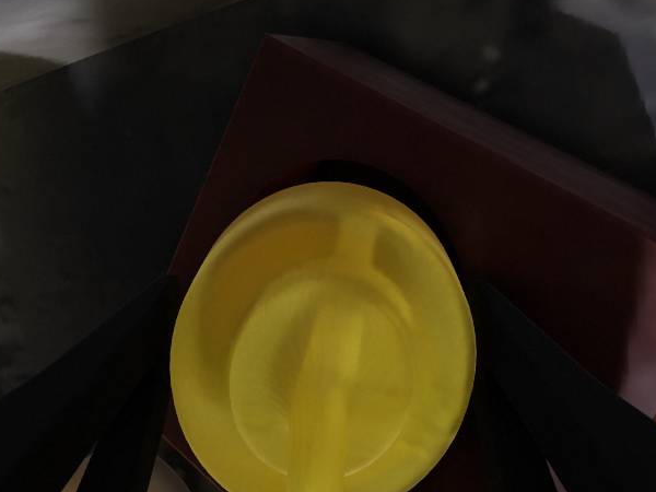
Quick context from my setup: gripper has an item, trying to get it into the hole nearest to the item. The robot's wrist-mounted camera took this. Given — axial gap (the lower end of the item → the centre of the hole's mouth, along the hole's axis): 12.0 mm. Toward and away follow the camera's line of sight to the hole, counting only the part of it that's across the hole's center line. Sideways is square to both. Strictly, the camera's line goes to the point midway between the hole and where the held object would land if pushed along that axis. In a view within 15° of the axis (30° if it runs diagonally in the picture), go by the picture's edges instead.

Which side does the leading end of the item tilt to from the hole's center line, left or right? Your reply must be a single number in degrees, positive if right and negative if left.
-17
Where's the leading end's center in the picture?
[325, 319]
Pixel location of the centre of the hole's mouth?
[337, 291]
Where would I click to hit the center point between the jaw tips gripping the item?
[323, 302]
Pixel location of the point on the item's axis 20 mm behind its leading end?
[321, 380]
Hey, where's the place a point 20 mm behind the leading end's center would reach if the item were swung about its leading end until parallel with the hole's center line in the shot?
[276, 373]
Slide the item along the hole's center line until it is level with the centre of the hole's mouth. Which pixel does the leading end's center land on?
[346, 295]
